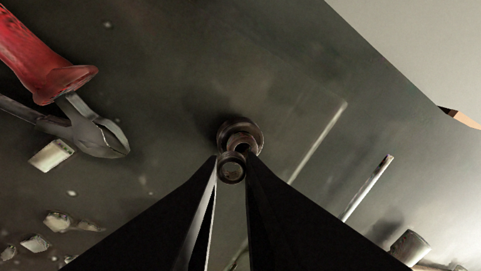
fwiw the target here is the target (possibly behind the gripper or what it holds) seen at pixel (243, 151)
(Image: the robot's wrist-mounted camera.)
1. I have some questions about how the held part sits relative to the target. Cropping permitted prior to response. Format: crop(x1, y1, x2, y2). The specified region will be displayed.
crop(180, 110, 280, 210)
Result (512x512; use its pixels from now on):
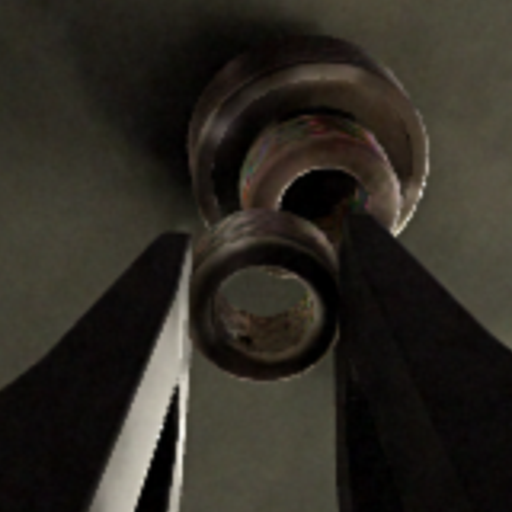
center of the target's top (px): (325, 211)
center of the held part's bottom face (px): (264, 274)
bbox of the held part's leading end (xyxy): [188, 205, 339, 340]
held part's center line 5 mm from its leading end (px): (264, 296)
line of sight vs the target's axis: 31°
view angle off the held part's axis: 27°
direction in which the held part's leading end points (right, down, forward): [-0.04, -0.33, 0.94]
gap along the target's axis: 12.7 mm
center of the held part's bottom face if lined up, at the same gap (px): (347, 267)
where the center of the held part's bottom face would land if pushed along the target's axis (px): (249, 216)
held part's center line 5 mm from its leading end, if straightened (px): (271, 300)

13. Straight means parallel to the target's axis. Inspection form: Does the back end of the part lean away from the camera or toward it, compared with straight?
The back end leans 7° toward the camera.

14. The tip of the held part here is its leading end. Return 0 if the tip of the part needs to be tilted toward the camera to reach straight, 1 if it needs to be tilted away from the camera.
0

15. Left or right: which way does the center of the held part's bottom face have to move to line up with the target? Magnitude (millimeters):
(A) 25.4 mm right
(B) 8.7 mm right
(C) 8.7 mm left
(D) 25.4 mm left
B

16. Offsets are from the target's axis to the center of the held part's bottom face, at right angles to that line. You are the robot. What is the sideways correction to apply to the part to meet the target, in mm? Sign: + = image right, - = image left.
+8.7 mm

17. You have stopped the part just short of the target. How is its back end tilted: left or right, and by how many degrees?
Left, 6°

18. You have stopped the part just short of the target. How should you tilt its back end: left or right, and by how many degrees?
Right, 6°

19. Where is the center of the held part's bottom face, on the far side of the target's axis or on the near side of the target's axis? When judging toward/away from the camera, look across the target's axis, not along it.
near side
